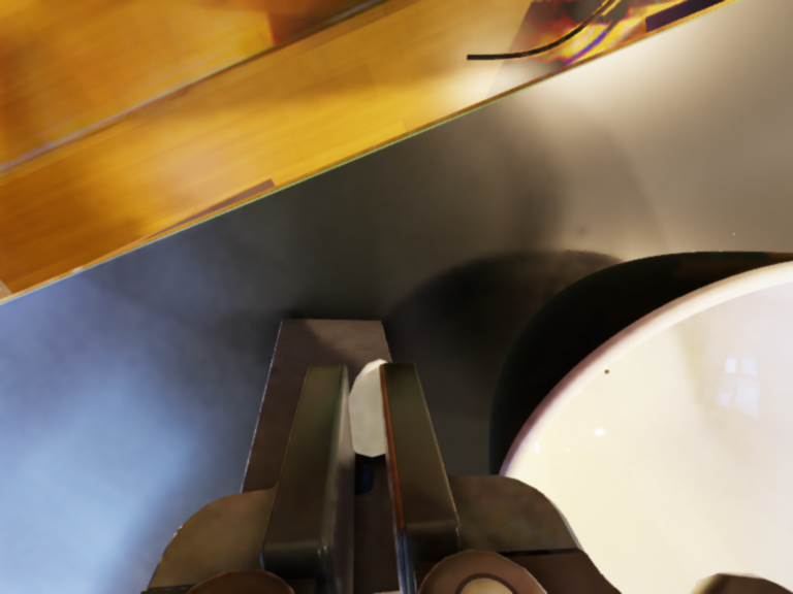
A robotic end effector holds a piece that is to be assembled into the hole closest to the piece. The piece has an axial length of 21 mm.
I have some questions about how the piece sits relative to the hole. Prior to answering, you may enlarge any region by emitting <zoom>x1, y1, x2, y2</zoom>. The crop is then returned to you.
<zoom>230, 230, 520, 520</zoom>
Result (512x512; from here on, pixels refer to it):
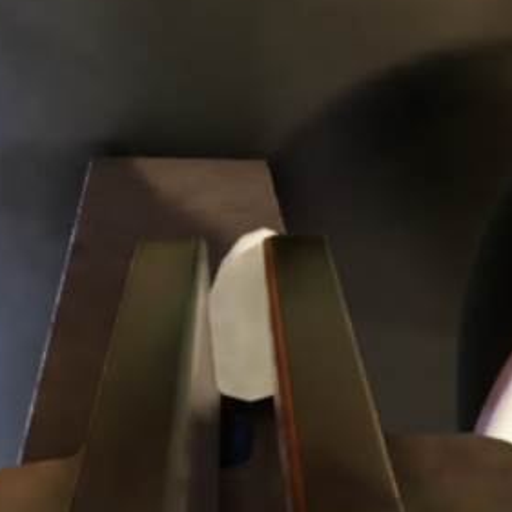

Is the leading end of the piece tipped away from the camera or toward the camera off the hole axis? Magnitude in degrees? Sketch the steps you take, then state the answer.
If it were straight, the piece would be seen about 45° from end-on
It's seen about 52° from end-on
Its back end leans 52 - 45 = 7° away from the camera, so its leading end points toward the camera
=> Toward, 7°

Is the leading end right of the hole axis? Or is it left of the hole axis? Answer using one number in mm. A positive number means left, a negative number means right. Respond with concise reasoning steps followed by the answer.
Leading end at (250, 399), hole at (180, 440)
Gap along the axis ≈ 2.9 mm
Pushed straight in, it lands at (248, 418)
Its miss has a component of 66.5 px right
Scale that way ≈ 9.05 px/mm
Offset = 66.5 / 9.05 = 7.3 mm
=> -7.3

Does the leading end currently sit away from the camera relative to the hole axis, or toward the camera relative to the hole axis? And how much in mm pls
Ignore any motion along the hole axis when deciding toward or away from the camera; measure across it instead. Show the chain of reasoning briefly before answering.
Leading end at (250, 399), hole at (180, 440)
Gap along the axis ≈ 2.9 mm
Pushed straight in, it lands at (248, 418)
Its miss has a component of 25.4 px away from the camera
Scale that way ≈ 7.3 px/mm
Offset = 25.4 / 7.3 = 3.5 mm
=> Away, 3.5 mm

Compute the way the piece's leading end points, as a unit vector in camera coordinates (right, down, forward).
[-0.09, 0.96, 0.27]

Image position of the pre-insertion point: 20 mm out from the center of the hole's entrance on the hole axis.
(188, 289)

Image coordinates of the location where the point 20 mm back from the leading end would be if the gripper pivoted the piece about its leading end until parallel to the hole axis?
(266, 248)

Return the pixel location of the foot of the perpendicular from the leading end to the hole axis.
(181, 421)
